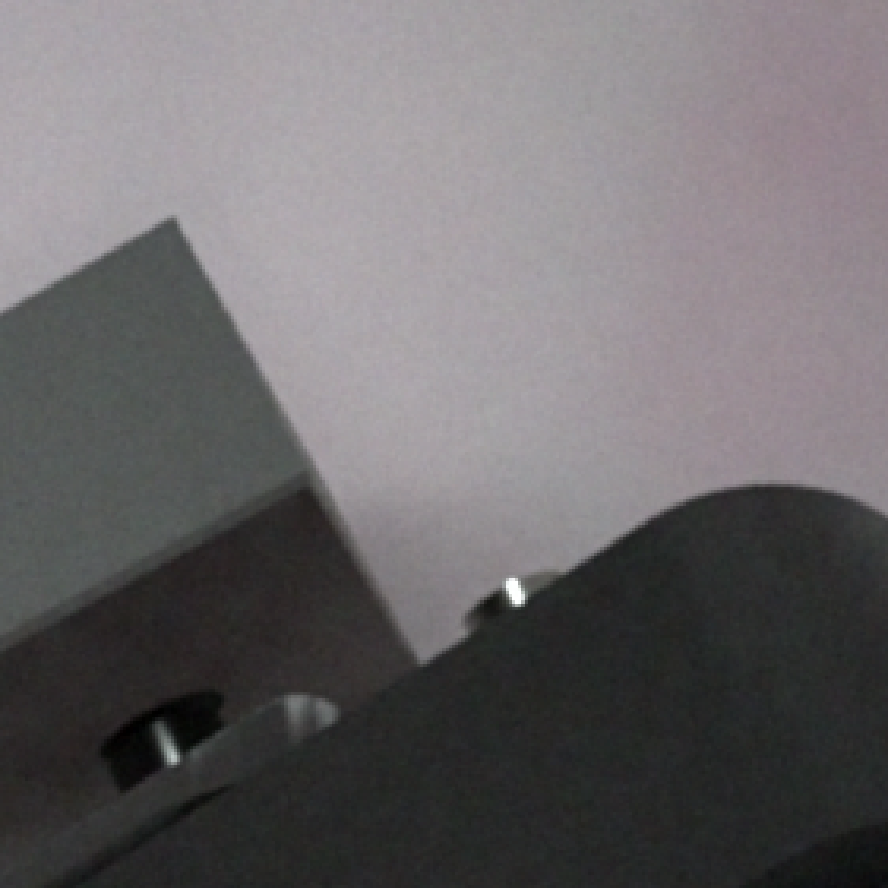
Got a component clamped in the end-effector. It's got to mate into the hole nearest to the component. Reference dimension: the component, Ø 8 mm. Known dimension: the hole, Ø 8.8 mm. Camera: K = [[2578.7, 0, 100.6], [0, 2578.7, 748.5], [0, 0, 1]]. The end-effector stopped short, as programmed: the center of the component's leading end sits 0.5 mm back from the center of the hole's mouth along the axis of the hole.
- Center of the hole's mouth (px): (162, 726)
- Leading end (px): (164, 741)
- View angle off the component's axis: 66.3°
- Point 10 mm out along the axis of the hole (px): (229, 865)
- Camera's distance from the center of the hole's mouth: 16.3 cm
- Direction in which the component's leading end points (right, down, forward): [-0.40, -0.82, 0.41]
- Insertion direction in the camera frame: [-0.41, -0.86, 0.31]
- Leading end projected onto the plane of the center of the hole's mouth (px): (161, 735)

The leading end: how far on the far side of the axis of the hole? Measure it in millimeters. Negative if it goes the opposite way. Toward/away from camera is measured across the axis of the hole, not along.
2

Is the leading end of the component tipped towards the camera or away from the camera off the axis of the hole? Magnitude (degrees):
Away, 6.4°

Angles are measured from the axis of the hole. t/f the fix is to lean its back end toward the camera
false
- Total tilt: 6.5°
